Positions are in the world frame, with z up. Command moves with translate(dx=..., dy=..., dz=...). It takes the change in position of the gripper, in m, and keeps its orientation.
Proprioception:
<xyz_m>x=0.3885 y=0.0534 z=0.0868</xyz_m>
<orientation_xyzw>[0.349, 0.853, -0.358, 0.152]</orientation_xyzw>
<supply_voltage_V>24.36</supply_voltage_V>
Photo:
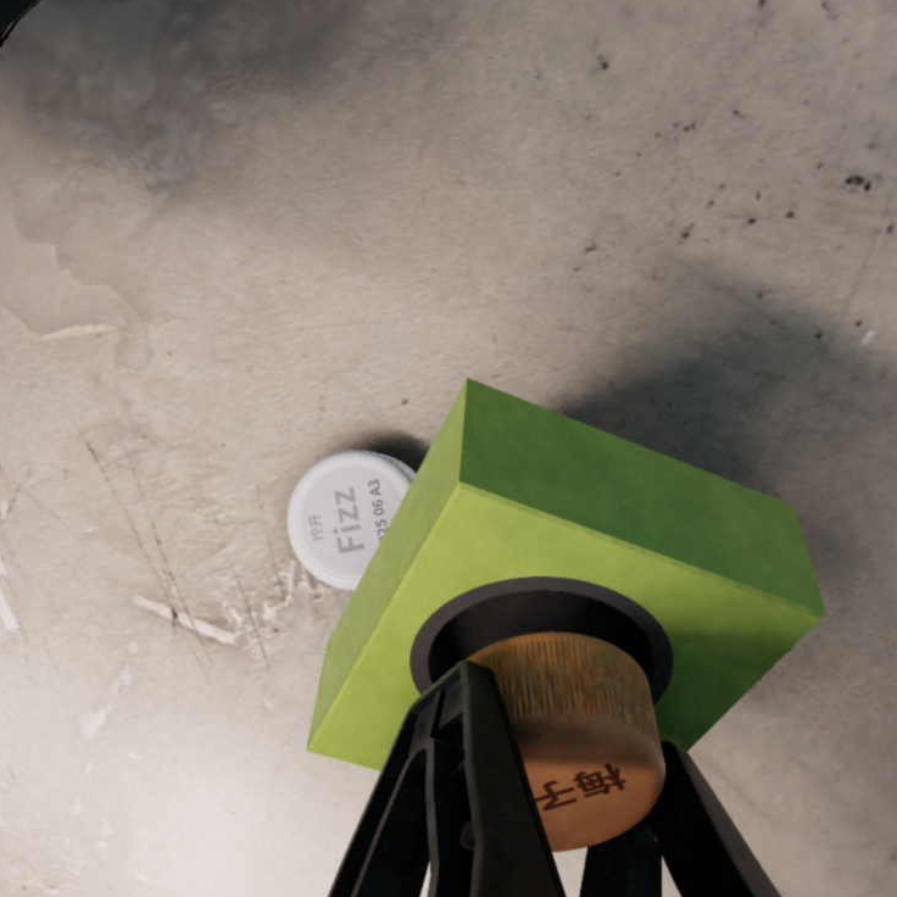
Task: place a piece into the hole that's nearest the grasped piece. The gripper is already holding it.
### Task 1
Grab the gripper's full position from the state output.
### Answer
x=0.3885 y=0.0534 z=0.0868
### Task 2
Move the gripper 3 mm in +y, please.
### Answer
translate(dx=0.0000, dy=0.0030, dz=0.0000)
